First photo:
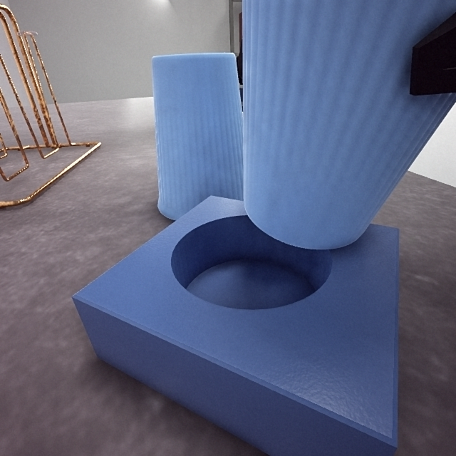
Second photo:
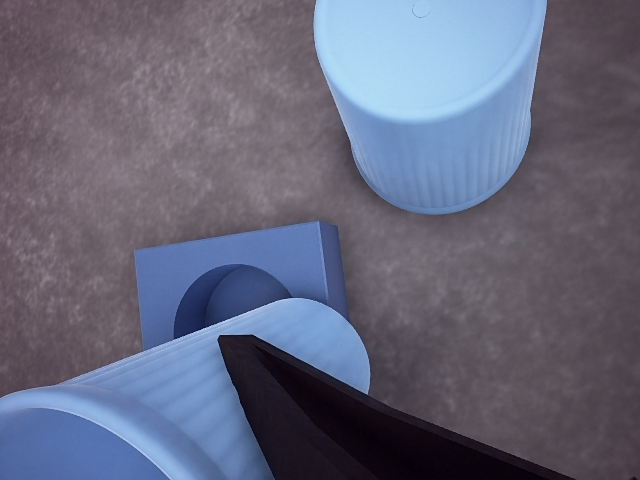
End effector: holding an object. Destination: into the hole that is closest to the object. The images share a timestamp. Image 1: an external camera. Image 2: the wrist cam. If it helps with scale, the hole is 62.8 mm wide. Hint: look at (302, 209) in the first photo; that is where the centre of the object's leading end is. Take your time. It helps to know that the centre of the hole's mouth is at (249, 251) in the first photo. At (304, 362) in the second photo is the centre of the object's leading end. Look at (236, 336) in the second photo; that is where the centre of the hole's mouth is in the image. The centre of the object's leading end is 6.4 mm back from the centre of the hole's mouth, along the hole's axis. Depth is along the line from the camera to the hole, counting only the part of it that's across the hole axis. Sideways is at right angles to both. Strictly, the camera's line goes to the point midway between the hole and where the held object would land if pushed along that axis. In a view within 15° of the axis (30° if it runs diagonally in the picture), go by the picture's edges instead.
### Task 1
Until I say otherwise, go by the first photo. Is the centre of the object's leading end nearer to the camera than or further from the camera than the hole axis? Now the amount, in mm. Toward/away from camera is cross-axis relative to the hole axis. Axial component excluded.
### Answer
27.2 mm further
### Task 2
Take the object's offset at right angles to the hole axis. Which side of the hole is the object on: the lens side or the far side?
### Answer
the far side
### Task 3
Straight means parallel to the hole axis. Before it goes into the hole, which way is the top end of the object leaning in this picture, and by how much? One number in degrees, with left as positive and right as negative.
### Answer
-8°
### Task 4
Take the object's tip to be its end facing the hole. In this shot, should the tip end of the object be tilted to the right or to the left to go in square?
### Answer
It should be tilted to the right.
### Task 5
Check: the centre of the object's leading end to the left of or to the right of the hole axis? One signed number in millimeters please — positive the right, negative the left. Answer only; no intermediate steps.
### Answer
21.3
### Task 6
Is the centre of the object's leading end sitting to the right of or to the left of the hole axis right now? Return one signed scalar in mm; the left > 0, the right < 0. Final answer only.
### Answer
-21.3
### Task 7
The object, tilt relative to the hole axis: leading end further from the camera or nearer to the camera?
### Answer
further
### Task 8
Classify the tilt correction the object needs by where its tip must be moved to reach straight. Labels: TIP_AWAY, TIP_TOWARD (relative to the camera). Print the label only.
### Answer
TIP_TOWARD
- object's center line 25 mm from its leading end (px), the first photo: (317, 159)
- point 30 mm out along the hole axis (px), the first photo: (249, 180)
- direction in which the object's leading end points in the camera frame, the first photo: [-0.07, 0.75, 0.65]
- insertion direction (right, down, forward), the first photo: [0.04, 0.87, 0.50]
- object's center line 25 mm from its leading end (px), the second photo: (276, 392)
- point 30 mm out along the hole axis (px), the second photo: (198, 349)
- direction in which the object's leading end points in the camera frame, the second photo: [0.36, -0.16, 0.92]
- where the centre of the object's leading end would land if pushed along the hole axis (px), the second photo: (309, 359)
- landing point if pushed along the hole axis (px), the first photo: (301, 221)
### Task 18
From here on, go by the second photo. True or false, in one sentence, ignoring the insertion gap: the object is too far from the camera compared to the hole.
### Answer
False, it is not too far from the camera.
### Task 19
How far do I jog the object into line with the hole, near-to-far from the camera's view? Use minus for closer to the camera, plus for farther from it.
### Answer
+26.2 mm
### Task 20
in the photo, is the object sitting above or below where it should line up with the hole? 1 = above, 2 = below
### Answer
2
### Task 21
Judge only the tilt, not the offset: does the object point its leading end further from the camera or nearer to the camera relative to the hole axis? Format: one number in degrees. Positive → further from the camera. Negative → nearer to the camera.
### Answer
-10
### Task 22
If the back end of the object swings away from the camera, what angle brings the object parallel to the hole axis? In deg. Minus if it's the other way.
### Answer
-10
